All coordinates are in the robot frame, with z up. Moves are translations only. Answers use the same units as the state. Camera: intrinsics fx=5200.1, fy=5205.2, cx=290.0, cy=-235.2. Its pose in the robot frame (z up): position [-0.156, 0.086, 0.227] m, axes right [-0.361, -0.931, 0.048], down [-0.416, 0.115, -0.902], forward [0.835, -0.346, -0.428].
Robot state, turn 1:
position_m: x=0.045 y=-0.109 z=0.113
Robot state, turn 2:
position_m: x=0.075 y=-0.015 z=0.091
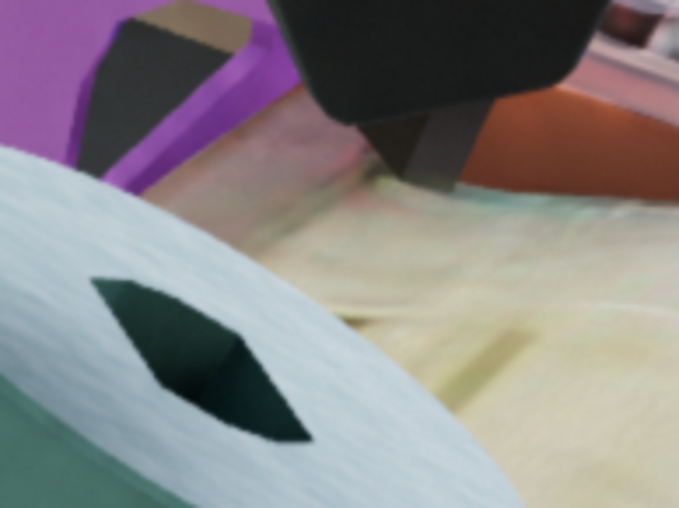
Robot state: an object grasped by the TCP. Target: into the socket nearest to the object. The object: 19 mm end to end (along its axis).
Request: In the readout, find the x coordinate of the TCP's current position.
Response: 0.075 m
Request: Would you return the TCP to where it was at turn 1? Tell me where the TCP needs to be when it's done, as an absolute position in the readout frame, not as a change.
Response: x=0.045 y=-0.109 z=0.113
